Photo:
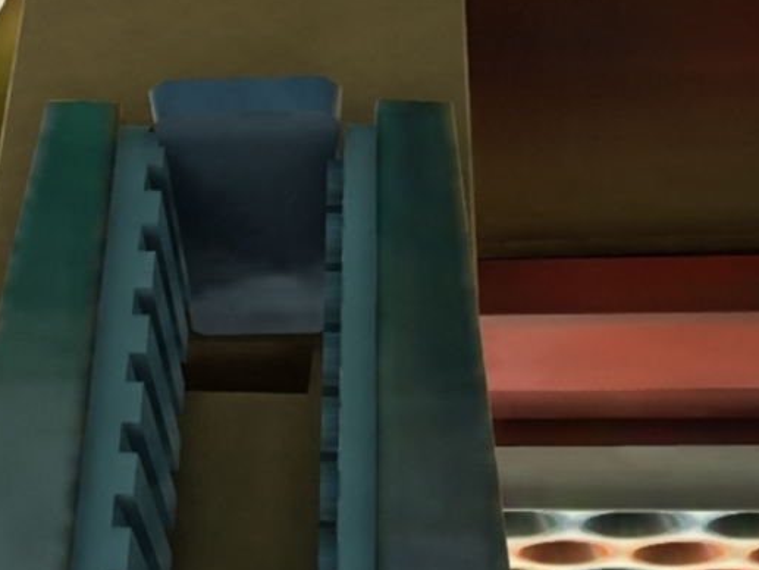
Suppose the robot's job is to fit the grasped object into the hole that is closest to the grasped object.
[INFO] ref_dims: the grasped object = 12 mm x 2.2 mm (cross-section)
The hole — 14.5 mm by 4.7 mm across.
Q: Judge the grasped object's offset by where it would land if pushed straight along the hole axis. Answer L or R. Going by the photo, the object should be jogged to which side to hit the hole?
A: L

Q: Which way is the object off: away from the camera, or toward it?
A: away

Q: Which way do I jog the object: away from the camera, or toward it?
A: toward

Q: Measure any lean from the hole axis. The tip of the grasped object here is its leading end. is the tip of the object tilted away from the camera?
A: yes

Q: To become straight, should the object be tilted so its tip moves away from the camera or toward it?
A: It should be tilted so its tip moves toward the camera.

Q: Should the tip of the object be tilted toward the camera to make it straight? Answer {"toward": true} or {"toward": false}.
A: {"toward": true}

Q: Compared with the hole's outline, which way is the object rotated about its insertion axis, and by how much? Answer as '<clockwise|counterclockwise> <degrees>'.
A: counterclockwise 3

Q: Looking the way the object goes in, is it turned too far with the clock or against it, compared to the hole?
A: Against it

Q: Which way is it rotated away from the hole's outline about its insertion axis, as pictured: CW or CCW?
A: CCW

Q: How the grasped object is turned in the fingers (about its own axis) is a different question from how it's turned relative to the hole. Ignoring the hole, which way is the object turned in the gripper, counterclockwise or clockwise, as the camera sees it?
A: It's turned counterclockwise in the gripper.

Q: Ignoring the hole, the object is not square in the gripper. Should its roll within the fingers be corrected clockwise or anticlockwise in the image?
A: Clockwise

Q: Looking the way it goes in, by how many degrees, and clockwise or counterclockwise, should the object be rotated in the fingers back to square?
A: It should be rotated 3° clockwise back to square.
